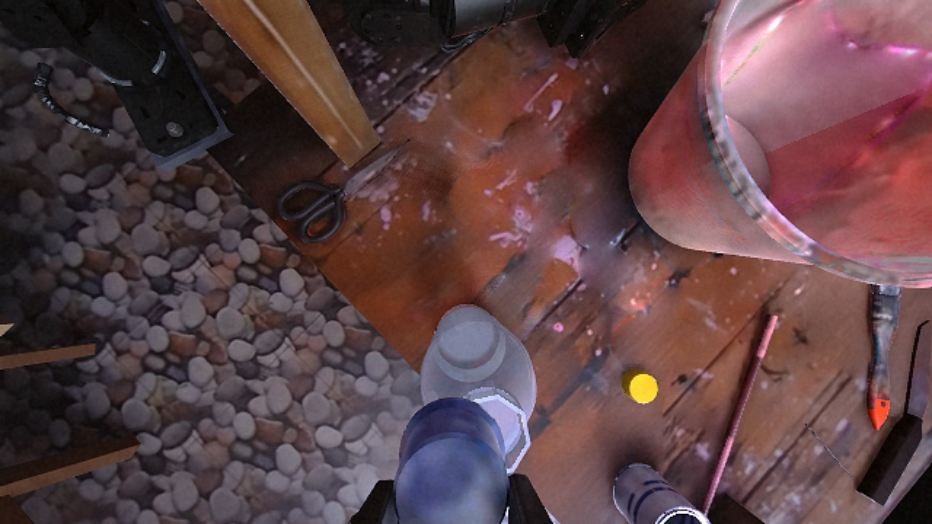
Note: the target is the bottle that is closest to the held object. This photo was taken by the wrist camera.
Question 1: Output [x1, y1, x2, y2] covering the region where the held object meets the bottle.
[370, 254, 640, 524]
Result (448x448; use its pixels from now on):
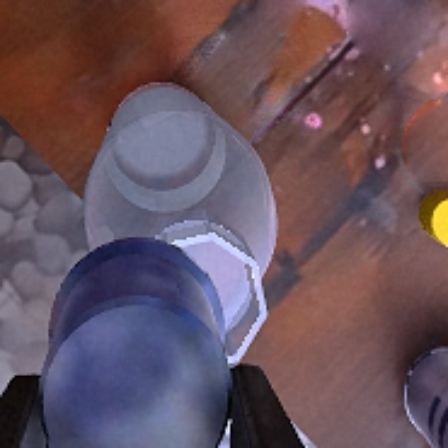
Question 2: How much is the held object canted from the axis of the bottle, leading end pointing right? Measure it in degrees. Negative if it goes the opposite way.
0
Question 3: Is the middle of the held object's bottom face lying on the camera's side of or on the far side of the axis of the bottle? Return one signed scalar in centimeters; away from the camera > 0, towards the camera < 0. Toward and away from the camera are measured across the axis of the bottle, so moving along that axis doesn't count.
0.03
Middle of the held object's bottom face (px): [137, 324]
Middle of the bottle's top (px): [200, 302]
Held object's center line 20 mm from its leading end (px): [135, 399]
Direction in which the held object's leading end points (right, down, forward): [-0.03, 0.04, 1.00]
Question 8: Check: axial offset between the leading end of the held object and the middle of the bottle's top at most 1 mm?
No
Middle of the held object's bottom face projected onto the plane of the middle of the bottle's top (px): [137, 312]
